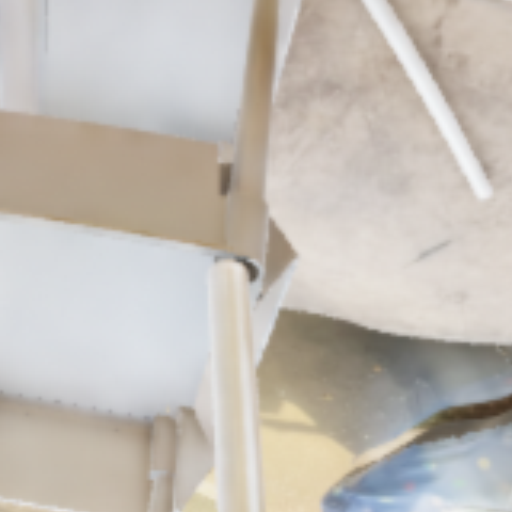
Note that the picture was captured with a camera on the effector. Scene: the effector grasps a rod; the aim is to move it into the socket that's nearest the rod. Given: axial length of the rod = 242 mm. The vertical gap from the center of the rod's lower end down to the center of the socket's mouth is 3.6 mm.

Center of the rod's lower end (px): (227, 273)
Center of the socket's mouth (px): (238, 271)
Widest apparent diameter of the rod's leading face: 41 px
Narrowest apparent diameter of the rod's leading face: 26 px
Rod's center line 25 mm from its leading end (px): (231, 330)
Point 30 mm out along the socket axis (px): (230, 339)
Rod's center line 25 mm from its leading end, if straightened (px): (219, 330)
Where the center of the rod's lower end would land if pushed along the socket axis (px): (228, 265)
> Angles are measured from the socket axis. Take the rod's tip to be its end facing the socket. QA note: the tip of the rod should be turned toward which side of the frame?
Right
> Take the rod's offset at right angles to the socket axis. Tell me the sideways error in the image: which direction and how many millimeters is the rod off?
Left, 3.8 mm
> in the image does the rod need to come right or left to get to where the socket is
right
